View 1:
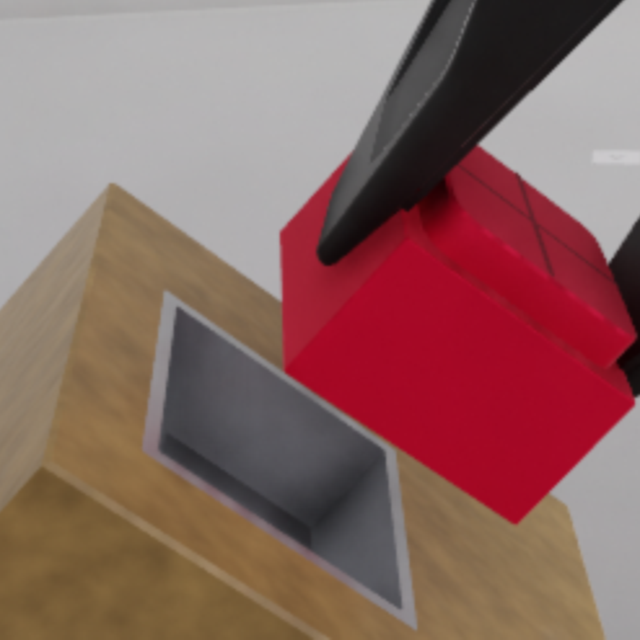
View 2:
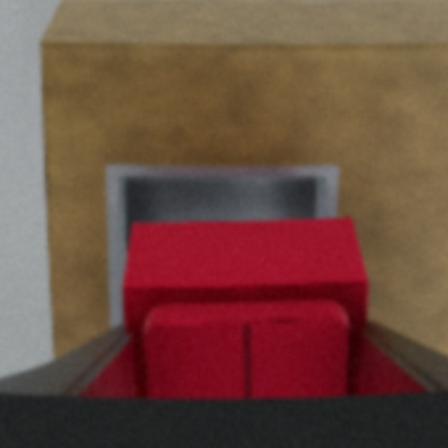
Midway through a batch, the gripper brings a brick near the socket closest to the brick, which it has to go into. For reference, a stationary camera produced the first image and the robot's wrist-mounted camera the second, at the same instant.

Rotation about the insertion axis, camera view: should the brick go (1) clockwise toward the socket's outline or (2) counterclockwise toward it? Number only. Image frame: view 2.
1
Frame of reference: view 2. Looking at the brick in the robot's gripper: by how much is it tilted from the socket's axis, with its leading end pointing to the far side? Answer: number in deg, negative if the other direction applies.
-1
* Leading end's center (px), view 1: (391, 372)
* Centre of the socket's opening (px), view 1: (283, 450)
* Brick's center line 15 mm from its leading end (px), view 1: (479, 279)
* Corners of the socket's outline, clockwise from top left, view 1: (176, 305), (384, 450), (403, 611), (158, 450)
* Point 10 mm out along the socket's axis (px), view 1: (340, 389)
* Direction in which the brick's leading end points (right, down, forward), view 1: [-0.66, 0.72, 0.21]
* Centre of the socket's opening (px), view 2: (221, 268)
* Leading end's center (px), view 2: (244, 313)
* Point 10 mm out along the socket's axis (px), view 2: (222, 298)
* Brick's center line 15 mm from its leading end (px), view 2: (246, 368)
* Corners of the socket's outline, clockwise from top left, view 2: (118, 175), (326, 176), (319, 352), (122, 352)
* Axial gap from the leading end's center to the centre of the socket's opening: 15.1 mm
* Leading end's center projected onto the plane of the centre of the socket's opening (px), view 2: (241, 268)
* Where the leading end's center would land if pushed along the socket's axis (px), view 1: (305, 464)
